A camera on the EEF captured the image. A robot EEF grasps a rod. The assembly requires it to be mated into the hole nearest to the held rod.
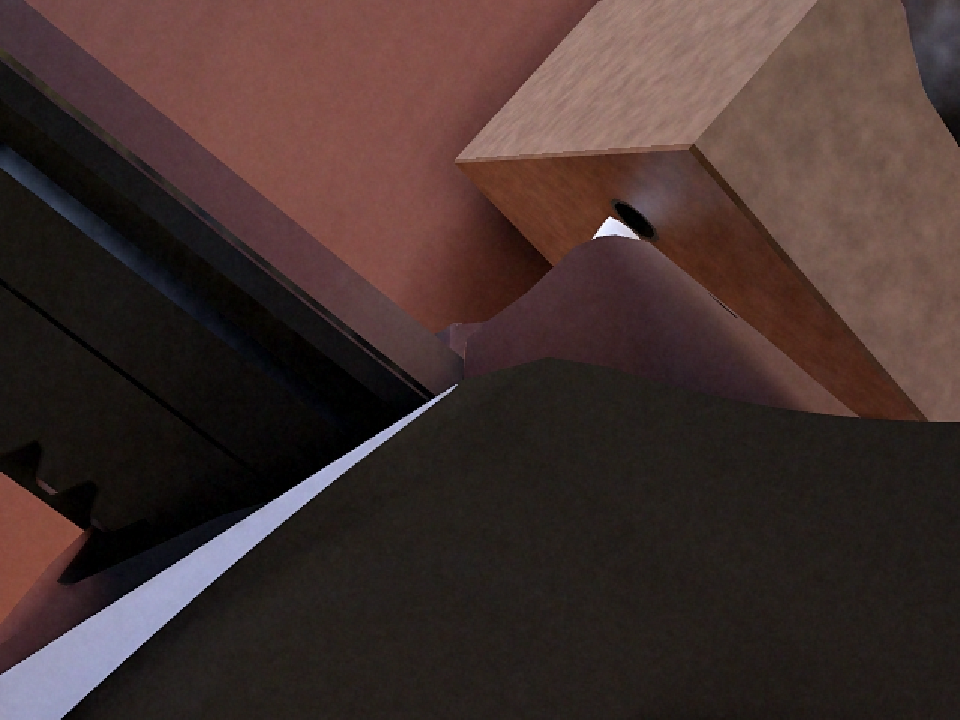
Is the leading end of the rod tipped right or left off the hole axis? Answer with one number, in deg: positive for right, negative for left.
-4
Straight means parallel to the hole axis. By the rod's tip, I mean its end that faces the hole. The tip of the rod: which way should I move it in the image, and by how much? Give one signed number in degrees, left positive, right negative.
-4°
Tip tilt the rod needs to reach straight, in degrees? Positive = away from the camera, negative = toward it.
+5°
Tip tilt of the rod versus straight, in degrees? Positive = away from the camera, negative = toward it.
-5°
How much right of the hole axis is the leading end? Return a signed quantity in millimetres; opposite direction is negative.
-0.1
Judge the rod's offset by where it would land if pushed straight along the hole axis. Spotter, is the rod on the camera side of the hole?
No
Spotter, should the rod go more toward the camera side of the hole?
Yes
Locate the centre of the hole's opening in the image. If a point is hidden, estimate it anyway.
(634, 220)
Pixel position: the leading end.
(624, 230)
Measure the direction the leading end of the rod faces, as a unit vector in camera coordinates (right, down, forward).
[0.61, -0.79, 0.02]
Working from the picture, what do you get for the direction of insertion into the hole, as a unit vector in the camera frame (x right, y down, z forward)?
[0.65, -0.75, 0.11]
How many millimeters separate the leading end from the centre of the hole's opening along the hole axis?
1.0 mm
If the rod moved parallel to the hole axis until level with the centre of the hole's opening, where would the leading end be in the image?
(630, 224)
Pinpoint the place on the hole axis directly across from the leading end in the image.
(628, 226)
